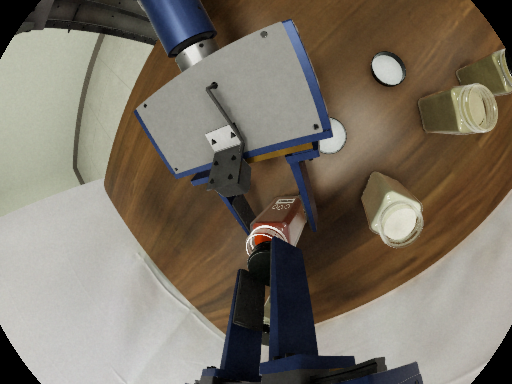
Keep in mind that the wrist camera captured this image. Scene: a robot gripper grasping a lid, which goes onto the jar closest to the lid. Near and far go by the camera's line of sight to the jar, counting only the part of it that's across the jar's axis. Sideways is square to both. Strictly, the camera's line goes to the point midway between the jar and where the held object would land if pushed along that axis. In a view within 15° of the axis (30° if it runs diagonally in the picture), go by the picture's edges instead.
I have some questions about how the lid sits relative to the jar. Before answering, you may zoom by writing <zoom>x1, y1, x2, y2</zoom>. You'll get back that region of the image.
<zoom>230, 200, 340, 310</zoom>
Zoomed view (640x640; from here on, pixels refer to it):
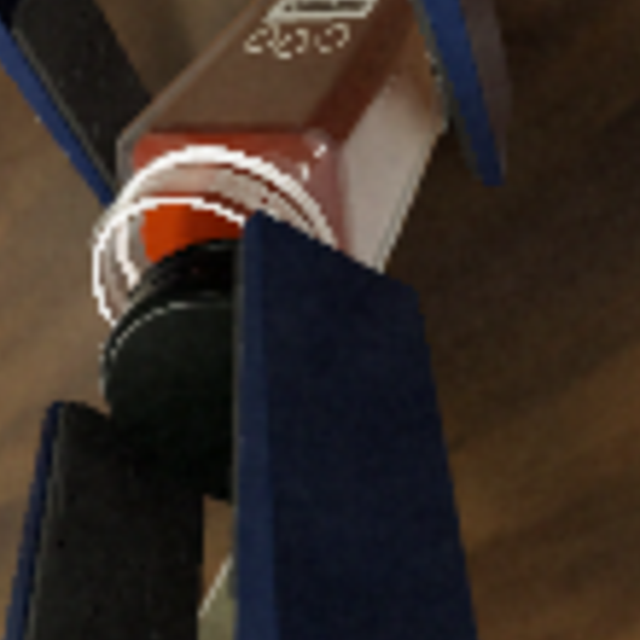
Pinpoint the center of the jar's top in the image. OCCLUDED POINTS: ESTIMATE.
[194, 295]
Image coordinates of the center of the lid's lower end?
[258, 355]
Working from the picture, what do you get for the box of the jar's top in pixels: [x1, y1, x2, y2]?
[90, 193, 306, 389]
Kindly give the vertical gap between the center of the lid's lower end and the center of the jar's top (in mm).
8.0 mm
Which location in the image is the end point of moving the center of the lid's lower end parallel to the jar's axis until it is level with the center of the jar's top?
[275, 325]
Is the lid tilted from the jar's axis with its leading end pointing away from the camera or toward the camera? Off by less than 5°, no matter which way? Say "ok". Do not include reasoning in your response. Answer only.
ok
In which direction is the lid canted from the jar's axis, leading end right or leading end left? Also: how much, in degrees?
Left, 3°
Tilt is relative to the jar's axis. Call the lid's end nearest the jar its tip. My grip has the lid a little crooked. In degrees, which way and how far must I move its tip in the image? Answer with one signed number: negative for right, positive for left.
-3°
